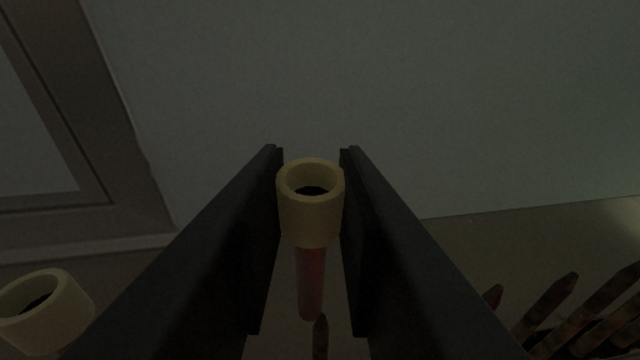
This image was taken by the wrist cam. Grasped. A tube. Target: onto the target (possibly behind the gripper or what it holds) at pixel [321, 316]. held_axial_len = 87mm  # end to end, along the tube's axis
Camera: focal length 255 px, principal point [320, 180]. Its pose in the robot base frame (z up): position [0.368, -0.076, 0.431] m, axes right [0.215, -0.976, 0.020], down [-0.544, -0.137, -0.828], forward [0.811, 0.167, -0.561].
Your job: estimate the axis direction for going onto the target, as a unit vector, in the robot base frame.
[0.00, 0.00, -1.00]
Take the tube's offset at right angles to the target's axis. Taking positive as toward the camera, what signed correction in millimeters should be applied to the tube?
+3.4 mm
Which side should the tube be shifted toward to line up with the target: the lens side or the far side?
the lens side
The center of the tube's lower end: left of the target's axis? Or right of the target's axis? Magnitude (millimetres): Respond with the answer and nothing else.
Left, 6.0 mm
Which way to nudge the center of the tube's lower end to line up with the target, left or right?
Right
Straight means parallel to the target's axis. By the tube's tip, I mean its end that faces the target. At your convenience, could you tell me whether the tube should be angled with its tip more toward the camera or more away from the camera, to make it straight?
Toward
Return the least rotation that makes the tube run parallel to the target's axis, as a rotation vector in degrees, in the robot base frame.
[-2, 5, 0]
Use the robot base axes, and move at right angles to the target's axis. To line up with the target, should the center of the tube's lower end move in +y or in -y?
-y
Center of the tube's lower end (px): [309, 309]
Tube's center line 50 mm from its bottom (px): [310, 250]
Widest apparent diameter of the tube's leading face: 24 px
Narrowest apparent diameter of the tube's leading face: 23 px
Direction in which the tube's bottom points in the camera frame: [-0.03, 0.77, 0.63]
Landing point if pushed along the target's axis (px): [309, 309]
